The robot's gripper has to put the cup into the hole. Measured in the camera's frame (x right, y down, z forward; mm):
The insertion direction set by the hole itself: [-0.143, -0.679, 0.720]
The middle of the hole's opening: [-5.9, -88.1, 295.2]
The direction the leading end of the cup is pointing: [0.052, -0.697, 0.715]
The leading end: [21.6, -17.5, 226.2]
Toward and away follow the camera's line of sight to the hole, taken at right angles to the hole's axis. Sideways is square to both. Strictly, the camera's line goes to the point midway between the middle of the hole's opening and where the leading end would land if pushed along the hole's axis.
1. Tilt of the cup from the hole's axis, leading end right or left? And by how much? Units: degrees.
11° right

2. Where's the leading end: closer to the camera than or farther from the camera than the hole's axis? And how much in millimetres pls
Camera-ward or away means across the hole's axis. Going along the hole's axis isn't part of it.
7 mm farther

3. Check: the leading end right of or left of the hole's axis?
right
